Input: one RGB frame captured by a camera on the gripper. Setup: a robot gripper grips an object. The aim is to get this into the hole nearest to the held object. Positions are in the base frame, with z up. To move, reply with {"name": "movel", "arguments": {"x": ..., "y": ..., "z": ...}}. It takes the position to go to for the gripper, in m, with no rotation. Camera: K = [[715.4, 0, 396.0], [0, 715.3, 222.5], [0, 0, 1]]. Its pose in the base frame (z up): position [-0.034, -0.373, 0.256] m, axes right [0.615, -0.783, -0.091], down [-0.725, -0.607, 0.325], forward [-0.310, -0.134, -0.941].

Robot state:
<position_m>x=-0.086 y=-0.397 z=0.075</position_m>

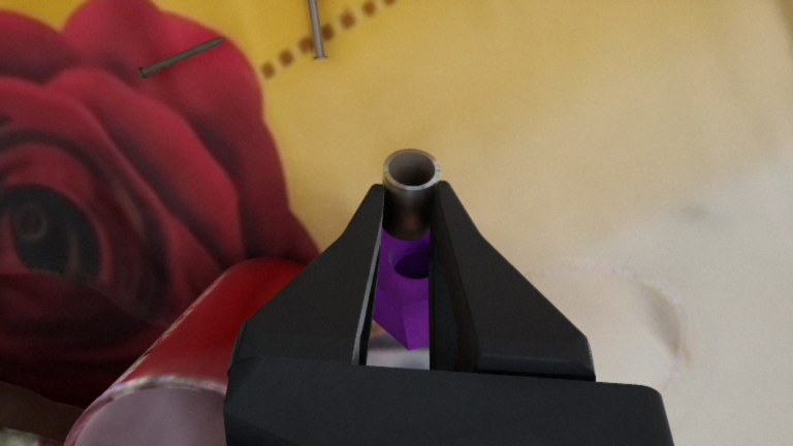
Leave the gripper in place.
{"name": "movel", "arguments": {"x": -0.086, "y": -0.397, "z": 0.075}}

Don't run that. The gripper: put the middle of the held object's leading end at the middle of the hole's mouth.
{"name": "movel", "arguments": {"x": -0.095, "y": -0.408, "z": 0.066}}
